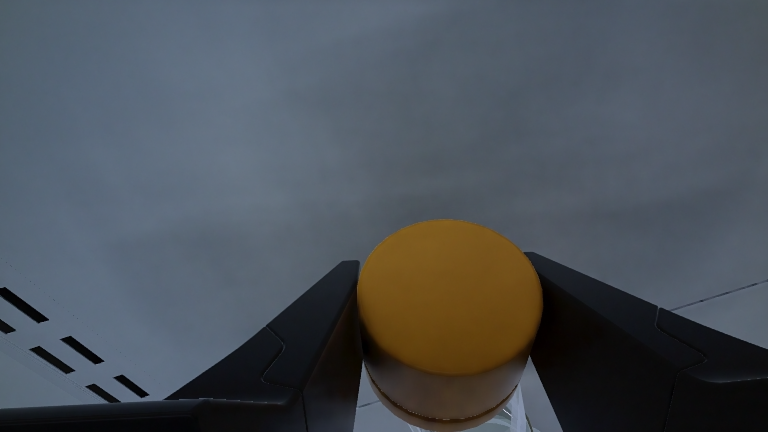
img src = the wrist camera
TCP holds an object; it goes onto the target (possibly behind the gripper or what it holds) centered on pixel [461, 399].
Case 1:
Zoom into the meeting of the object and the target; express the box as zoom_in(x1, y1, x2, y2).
zoom_in(300, 142, 590, 432)
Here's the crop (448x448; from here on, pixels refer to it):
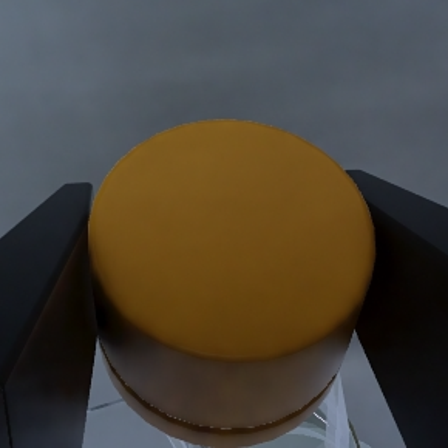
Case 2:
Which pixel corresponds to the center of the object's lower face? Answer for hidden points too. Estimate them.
(218, 325)
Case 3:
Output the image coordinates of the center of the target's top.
(248, 397)
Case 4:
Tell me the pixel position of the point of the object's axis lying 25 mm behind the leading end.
(230, 226)
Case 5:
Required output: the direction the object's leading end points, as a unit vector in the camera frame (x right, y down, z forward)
[0.04, 0.67, 0.74]
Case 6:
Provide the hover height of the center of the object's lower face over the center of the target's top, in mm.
17.3 mm
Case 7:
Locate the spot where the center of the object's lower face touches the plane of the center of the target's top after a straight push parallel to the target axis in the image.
(239, 381)
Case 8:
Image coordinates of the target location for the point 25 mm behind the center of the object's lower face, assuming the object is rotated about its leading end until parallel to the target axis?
(179, 219)
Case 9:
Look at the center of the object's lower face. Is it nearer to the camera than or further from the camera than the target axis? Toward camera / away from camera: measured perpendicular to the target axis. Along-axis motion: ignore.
further
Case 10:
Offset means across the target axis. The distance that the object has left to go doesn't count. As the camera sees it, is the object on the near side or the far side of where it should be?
the far side
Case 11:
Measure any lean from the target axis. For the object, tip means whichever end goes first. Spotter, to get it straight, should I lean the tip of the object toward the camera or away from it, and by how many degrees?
Toward the camera, 7°
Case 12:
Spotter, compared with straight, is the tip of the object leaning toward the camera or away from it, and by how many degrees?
Away from the camera, 7°
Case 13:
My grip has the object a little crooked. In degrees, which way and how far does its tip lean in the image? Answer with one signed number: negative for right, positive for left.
12°
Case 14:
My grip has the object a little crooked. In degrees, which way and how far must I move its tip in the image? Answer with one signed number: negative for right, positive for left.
-12°
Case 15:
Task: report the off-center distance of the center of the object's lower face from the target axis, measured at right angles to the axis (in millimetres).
3.0 mm
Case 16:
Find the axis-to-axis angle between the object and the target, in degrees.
14°
